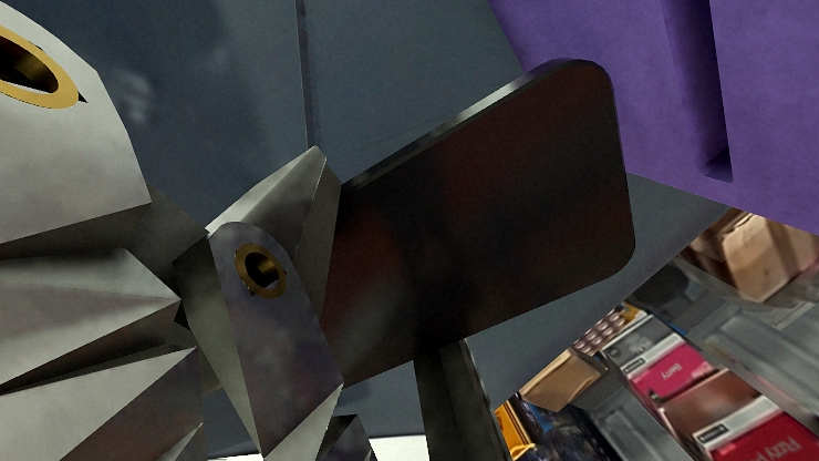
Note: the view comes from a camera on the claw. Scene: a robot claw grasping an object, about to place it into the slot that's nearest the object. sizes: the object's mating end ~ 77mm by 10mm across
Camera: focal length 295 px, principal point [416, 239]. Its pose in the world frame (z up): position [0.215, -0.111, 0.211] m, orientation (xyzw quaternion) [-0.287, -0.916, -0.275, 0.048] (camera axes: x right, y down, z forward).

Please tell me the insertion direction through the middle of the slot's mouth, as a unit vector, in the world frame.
[-0.98, -0.18, 0.00]
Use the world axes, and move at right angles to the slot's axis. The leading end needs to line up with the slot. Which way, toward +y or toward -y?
-y
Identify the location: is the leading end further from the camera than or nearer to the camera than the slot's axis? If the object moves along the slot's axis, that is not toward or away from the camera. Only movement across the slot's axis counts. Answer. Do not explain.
Nearer
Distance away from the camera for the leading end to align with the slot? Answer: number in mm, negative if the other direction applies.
1.0
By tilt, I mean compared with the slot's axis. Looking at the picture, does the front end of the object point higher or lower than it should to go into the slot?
lower
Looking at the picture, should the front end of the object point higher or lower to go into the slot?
higher
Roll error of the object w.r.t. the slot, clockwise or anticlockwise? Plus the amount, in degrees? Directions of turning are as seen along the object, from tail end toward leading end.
1° anticlockwise
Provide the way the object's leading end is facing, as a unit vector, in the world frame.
[-0.98, 0.01, 0.18]
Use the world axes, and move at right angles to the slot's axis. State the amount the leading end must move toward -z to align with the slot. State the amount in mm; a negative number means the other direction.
3.9
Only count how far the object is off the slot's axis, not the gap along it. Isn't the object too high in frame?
No
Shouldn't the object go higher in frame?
Yes
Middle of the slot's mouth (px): [698, 85]
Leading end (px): [618, 173]
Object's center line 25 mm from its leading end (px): [538, 212]
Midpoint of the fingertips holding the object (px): [380, 258]
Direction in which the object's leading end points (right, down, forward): [0.87, -0.45, -0.21]
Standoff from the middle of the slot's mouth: 31.9 mm
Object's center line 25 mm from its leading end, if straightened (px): [550, 229]
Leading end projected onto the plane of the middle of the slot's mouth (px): [714, 93]
